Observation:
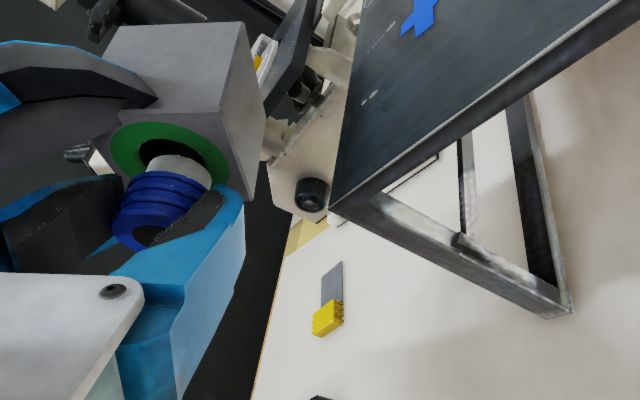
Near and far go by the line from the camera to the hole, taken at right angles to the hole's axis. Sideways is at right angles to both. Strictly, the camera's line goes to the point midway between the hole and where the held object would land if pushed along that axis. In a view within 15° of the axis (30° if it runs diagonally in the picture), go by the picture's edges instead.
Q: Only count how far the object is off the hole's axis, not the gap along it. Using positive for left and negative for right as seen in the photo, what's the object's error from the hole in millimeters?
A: -5.8 mm

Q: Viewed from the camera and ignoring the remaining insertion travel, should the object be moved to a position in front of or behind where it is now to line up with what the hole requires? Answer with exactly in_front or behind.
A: in_front

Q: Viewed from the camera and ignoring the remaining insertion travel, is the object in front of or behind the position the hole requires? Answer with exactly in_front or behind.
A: behind

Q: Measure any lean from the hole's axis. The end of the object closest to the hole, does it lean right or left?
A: It leans right.

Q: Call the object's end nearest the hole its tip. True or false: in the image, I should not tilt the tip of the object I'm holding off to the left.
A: False

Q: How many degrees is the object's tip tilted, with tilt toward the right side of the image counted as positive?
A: 2°
